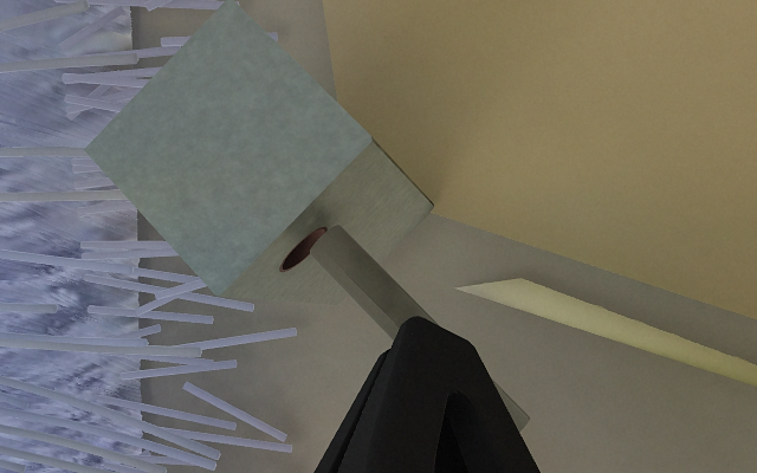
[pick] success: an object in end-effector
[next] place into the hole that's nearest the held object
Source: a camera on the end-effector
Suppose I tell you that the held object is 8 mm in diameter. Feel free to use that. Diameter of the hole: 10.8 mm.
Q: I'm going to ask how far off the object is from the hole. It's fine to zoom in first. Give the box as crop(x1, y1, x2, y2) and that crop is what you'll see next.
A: crop(240, 170, 430, 360)
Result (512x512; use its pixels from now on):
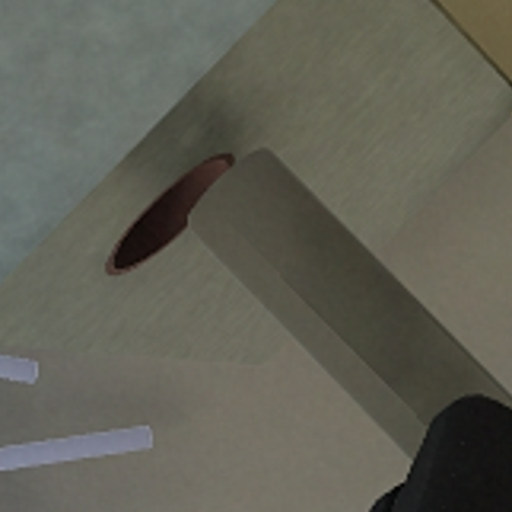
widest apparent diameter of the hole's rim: 153 px
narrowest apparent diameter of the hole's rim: 38 px
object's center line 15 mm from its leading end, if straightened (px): (373, 340)
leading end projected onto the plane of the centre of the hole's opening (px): (207, 166)
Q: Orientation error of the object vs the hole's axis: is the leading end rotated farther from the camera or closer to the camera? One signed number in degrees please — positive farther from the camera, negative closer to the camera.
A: -2
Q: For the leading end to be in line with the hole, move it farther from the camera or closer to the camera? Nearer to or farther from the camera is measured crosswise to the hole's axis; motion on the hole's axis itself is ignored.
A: farther
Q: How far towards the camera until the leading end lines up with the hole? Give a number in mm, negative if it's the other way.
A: -2.7
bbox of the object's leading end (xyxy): [184, 145, 267, 227]
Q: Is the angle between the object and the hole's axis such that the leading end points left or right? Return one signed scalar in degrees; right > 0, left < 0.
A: -1
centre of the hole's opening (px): (170, 214)
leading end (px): (226, 186)
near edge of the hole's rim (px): (156, 200)
